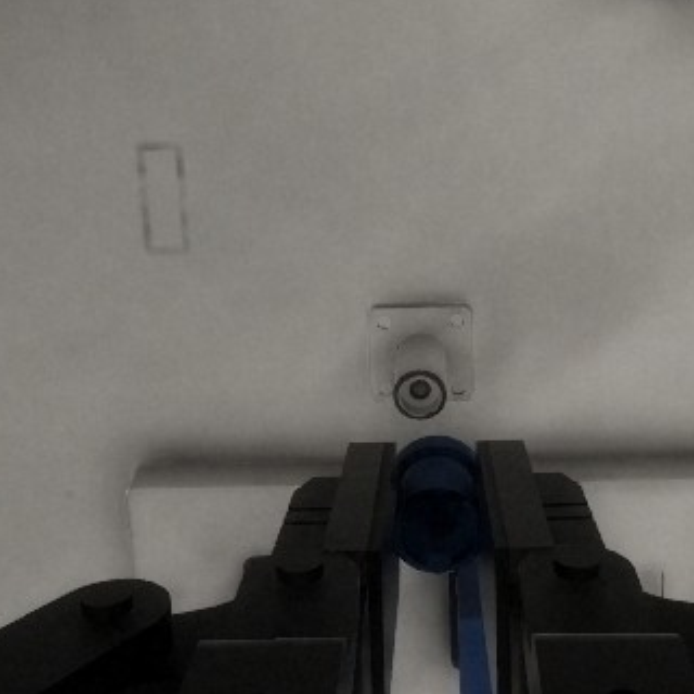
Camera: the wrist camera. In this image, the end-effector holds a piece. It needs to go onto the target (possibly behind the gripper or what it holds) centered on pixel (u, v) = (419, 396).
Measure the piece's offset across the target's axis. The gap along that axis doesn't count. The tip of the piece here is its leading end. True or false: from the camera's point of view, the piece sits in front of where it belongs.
False

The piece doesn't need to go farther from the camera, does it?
No, it doesn't.

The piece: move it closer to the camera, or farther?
Closer

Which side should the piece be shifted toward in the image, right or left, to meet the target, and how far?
Left, 3 mm

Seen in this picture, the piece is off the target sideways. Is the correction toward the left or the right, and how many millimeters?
Toward the left, 3 mm
